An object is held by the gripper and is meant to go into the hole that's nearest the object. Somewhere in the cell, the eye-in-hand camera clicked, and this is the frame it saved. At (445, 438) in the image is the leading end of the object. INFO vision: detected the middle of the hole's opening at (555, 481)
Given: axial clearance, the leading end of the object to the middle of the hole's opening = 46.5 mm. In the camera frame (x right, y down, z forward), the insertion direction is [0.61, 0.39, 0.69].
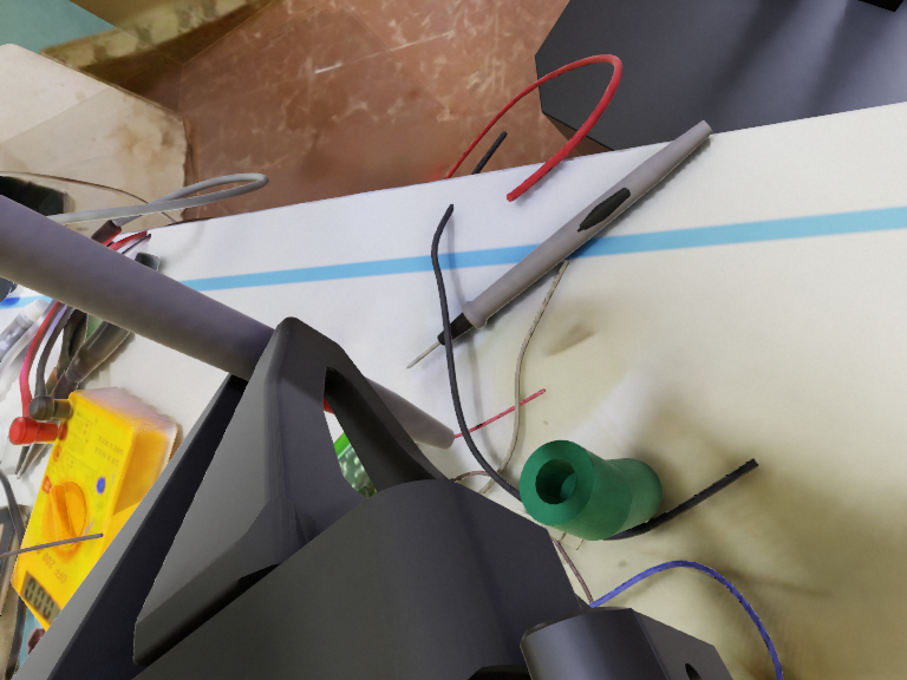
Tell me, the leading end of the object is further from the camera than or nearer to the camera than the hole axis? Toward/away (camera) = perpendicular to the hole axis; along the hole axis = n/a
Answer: further

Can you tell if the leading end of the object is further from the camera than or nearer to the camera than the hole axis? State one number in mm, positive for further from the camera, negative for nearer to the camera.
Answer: 5.4

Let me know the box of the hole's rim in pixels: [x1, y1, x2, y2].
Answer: [535, 458, 575, 504]

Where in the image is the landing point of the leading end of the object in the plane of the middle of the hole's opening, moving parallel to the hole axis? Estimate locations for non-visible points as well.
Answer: (538, 481)

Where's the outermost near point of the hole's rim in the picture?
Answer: (573, 490)

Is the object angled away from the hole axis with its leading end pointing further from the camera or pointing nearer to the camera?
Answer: further

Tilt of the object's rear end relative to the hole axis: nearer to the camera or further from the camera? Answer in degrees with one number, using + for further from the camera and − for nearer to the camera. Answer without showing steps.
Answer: -4

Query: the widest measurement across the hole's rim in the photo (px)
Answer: 47

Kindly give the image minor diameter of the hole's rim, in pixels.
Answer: 39

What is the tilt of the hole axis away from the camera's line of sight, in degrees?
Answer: 33

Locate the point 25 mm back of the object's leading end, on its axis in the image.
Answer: (384, 411)

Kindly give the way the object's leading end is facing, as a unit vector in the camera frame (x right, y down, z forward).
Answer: [0.56, 0.37, 0.74]

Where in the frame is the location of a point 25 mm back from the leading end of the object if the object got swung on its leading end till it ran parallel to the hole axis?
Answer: (379, 408)

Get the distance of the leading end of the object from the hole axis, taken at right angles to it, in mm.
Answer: 5.9
